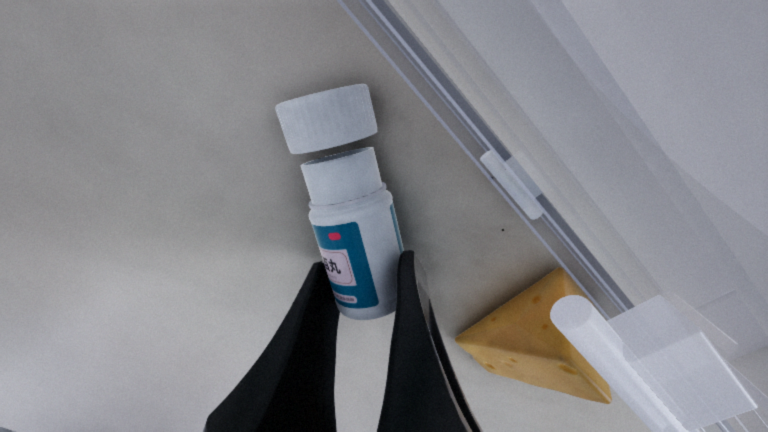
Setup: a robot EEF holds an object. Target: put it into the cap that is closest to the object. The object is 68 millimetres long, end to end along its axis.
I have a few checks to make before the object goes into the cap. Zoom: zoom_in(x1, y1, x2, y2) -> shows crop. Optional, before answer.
zoom_in(200, 30, 470, 300)
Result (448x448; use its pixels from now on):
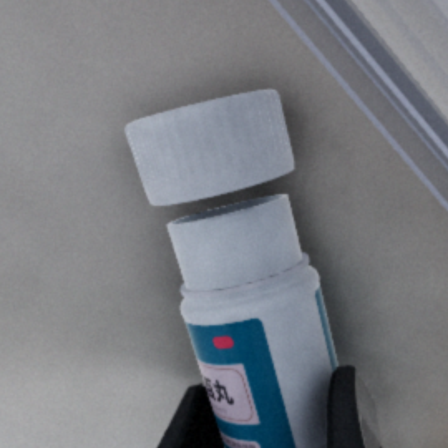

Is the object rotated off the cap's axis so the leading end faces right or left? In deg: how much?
1 deg right

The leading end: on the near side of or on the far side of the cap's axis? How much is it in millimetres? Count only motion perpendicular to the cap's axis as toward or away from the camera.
Unclear from this view: probably between 10.0 mm to the near side and 7.0 mm to the far side. A closer look or another angle would help.

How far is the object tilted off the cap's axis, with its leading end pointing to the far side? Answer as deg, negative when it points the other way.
4

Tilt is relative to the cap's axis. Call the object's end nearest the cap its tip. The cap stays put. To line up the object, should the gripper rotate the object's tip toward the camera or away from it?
Rotate the tip 4° toward the camera.

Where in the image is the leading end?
[227, 209]

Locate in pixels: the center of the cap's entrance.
[223, 185]

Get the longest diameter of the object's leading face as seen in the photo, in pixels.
124

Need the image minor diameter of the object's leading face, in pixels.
9

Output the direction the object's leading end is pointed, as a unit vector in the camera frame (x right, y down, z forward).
[-0.22, -0.93, -0.29]

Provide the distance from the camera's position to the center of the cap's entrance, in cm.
12.6 cm

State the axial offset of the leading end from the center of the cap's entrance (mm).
6.0

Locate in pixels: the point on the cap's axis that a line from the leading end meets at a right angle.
[230, 209]

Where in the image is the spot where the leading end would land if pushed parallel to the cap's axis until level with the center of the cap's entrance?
[220, 185]

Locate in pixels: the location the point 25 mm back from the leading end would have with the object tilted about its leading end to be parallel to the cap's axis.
[253, 300]
